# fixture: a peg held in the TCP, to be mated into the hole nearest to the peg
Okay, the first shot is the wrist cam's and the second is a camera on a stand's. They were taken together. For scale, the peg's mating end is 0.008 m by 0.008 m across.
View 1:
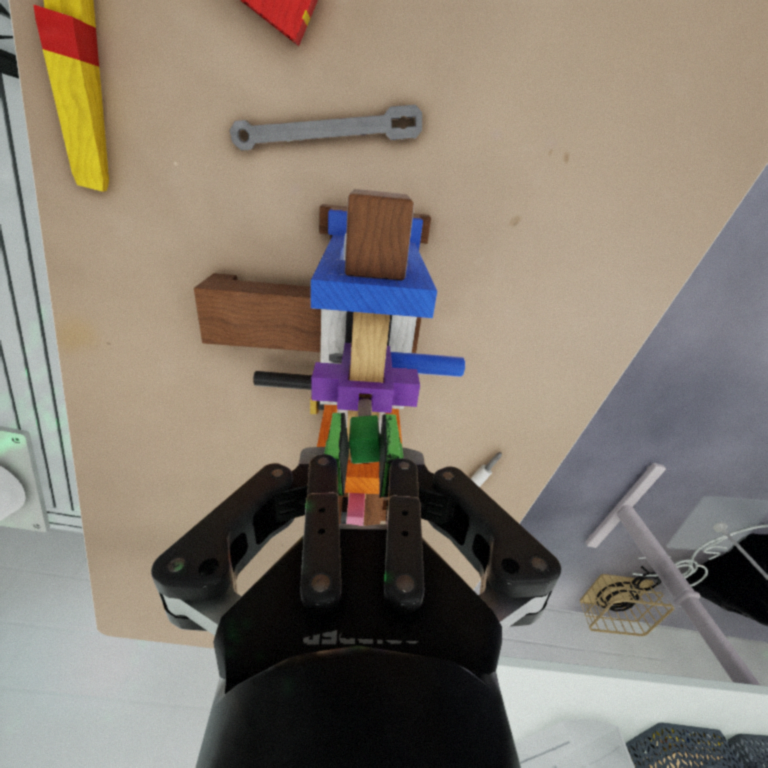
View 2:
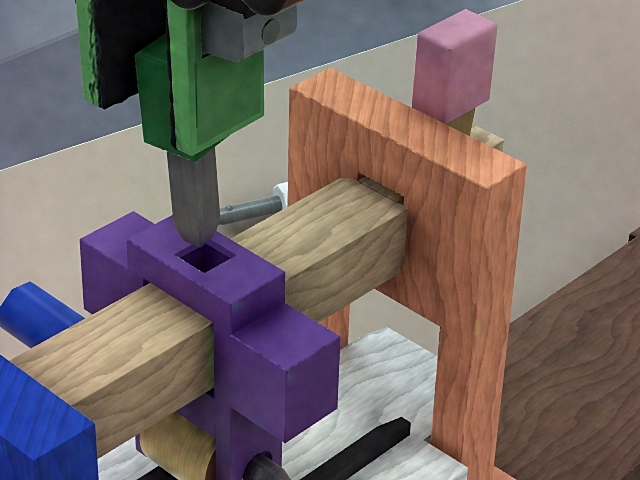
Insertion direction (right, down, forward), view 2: [-0.02, 0.82, 0.58]
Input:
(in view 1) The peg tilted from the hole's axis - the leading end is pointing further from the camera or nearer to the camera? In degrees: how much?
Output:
Further, 3°
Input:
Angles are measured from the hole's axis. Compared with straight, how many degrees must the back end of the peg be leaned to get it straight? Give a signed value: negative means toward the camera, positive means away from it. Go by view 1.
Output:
+3°
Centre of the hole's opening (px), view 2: (205, 254)
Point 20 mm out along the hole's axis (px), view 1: (364, 418)
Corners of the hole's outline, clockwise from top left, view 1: (358, 393), (372, 394), (371, 406), (357, 405)
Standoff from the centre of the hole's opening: 5.5 mm
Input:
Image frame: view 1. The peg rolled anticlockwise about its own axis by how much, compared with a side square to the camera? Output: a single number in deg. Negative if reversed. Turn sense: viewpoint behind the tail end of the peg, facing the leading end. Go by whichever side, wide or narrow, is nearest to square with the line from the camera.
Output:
5
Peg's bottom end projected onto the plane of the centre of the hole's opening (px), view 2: (198, 258)
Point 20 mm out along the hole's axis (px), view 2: (203, 183)
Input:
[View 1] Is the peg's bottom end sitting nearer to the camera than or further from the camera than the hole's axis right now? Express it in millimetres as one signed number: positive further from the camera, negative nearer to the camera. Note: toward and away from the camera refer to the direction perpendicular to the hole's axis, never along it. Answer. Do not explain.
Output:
-2.1
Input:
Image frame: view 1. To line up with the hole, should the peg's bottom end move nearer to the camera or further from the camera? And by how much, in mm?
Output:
Further, 2.1 mm
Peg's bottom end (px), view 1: (365, 402)
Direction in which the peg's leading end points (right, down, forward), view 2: [0.03, 0.80, 0.60]
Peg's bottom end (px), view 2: (198, 239)
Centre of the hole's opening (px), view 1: (365, 400)
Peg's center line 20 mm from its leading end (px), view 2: (192, 168)
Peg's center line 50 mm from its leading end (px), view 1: (365, 450)
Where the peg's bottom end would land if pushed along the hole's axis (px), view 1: (365, 397)
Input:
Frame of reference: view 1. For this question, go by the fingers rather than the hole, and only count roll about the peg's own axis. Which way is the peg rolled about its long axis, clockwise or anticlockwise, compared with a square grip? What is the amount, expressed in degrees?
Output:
Anticlockwise, 7°
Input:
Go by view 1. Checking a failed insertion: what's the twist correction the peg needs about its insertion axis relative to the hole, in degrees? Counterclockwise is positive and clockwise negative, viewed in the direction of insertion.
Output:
-9°
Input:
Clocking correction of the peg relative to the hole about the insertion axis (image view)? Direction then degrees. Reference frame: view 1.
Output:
CW 9 deg
